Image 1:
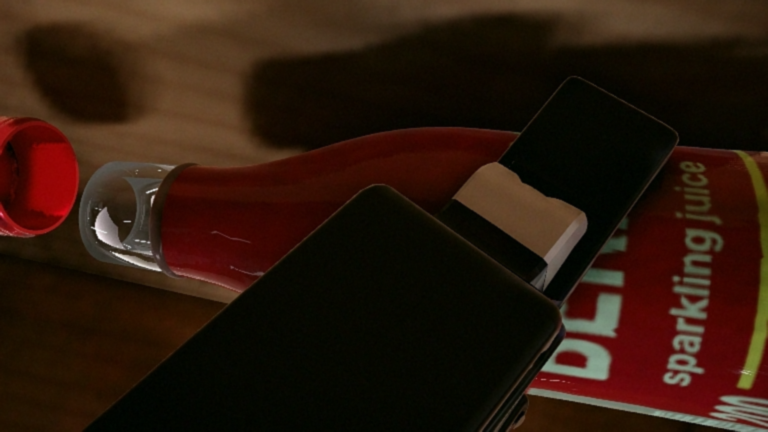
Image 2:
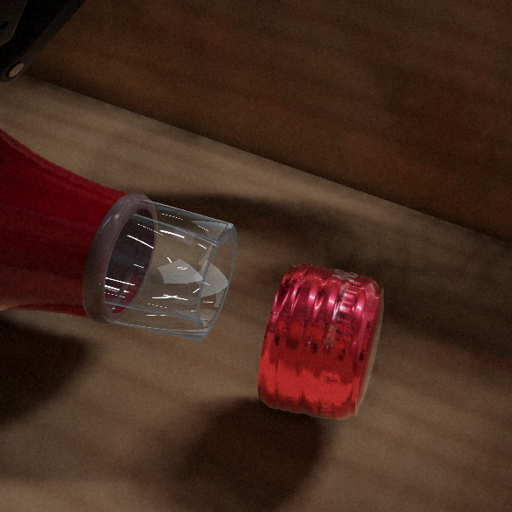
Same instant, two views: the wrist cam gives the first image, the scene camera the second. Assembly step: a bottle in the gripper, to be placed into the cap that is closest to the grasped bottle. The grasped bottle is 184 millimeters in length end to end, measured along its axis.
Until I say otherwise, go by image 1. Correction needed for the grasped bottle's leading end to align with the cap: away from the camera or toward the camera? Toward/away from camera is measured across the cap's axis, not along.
Toward

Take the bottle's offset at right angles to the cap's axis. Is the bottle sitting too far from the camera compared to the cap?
Yes

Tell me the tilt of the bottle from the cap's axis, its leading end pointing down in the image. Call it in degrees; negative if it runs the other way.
-2

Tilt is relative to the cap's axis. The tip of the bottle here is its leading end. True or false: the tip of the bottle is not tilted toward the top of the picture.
False

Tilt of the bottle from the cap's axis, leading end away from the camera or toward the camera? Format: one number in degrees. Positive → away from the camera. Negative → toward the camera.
+1

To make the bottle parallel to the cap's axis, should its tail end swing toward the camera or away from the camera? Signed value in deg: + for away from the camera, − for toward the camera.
+1

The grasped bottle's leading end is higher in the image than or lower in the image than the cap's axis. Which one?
Lower

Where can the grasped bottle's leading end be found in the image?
(114, 211)

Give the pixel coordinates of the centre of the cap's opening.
(39, 178)

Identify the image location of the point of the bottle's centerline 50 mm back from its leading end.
(310, 236)

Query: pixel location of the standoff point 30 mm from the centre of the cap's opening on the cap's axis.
(154, 185)

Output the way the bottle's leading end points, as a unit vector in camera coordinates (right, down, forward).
[-0.97, -0.11, 0.21]

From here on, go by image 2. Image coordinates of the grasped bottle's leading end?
(216, 281)

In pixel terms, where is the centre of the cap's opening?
(279, 332)

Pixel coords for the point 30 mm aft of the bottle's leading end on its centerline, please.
(72, 246)

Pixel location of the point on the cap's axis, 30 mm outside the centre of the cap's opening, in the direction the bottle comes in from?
(128, 300)

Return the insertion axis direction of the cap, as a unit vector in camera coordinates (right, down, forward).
[0.98, 0.20, -0.01]

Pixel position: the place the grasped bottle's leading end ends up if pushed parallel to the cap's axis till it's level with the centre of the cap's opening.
(293, 297)

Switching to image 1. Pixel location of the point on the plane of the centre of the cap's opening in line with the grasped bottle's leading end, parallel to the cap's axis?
(56, 207)
